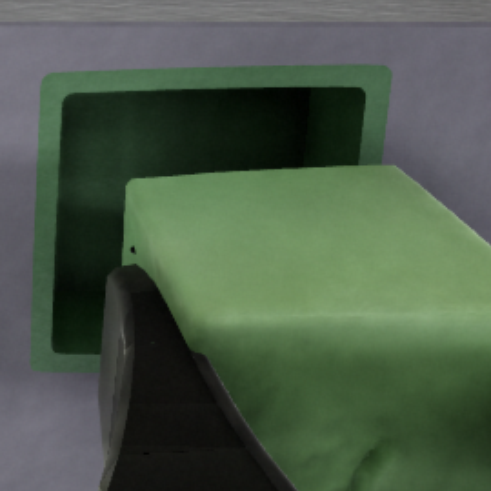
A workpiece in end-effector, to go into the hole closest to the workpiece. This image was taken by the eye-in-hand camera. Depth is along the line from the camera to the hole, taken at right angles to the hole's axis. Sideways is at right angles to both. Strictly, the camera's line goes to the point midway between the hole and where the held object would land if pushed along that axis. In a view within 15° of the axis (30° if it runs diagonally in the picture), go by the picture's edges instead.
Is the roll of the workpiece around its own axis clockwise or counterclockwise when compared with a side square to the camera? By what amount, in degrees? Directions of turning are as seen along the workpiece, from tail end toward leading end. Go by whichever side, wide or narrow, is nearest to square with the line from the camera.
34.4° clockwise
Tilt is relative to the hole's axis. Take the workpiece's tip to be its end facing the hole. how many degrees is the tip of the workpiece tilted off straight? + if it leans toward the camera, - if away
+3.7°
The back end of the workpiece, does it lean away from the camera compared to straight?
Yes
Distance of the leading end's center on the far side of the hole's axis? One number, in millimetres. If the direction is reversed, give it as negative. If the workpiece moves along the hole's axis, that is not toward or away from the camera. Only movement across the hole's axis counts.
8
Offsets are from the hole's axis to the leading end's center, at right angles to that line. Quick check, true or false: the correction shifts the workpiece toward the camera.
True
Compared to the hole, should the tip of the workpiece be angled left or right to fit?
Right.
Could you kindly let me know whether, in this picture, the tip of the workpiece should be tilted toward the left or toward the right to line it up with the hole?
The tip should be tilted toward the right.
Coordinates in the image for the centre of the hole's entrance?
(201, 226)
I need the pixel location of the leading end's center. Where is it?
(251, 290)
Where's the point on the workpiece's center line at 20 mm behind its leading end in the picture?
(309, 375)
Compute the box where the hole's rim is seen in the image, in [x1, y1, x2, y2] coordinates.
[51, 85, 367, 359]
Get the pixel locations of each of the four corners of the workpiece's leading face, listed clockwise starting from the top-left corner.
(123, 170), (400, 164), (369, 401), (114, 406)
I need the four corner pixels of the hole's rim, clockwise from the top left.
(58, 85), (367, 87), (336, 359), (51, 353)
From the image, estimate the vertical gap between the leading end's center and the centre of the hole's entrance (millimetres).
6
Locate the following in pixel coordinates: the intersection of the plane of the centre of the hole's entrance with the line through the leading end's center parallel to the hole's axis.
(239, 270)
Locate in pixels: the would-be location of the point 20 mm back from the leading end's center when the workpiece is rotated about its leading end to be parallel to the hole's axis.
(300, 369)
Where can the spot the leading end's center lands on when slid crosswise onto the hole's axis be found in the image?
(212, 244)
